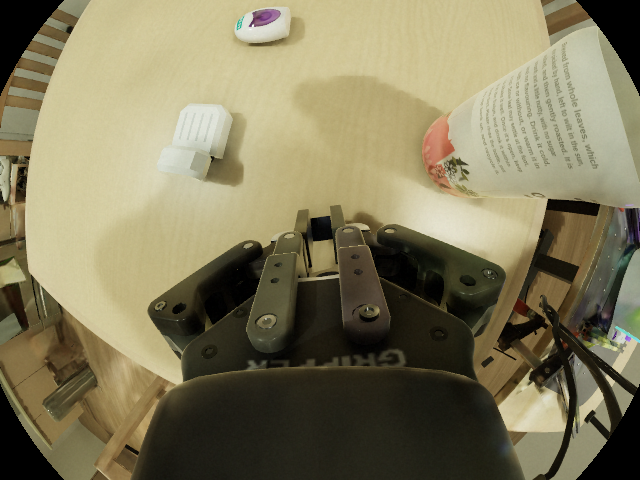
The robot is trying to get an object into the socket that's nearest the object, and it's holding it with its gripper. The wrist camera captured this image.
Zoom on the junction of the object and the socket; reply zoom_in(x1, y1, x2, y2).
zoom_in(260, 190, 360, 290)
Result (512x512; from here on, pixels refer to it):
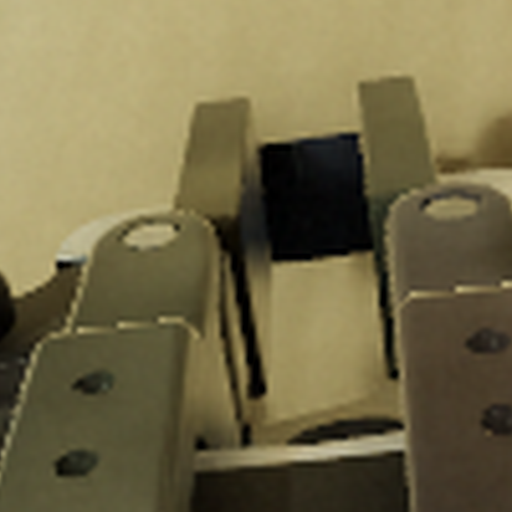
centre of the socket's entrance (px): (351, 438)
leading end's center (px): (328, 254)
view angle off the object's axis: 86.9°
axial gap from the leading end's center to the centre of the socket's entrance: 22.0 mm
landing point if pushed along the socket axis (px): (351, 421)
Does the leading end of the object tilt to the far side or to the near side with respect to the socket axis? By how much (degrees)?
6.3° to the near side
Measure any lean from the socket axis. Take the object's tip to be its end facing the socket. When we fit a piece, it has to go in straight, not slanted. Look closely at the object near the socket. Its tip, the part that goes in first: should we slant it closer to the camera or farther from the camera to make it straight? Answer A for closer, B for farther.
B
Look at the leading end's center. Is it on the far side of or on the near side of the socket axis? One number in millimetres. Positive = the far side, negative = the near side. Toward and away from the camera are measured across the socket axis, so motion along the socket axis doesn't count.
7.2
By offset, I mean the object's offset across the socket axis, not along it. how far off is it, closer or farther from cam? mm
farther, 7.2 mm
